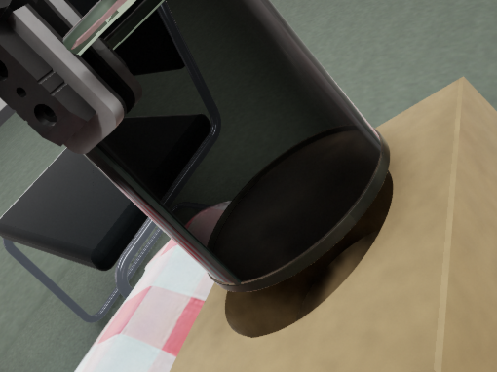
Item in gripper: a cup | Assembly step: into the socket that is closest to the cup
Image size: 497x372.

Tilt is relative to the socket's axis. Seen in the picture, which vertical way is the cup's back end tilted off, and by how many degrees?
Up, 5°

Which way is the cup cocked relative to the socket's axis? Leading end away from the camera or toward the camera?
Away

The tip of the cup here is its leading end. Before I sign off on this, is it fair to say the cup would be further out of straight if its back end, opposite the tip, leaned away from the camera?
No

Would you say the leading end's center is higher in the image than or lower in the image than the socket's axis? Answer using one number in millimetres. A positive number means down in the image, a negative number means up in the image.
-8.2

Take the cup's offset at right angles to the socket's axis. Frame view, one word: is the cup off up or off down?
up

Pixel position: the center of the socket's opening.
(299, 241)

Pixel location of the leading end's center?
(291, 205)

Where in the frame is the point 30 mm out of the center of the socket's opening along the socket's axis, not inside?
(245, 192)

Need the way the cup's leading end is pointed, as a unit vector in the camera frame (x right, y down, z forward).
[0.67, 0.71, 0.22]

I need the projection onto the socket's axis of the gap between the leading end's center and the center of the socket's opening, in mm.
12.7 mm

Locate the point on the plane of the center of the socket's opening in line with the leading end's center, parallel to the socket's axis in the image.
(313, 226)

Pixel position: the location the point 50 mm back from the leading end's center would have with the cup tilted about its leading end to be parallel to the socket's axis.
(197, 119)
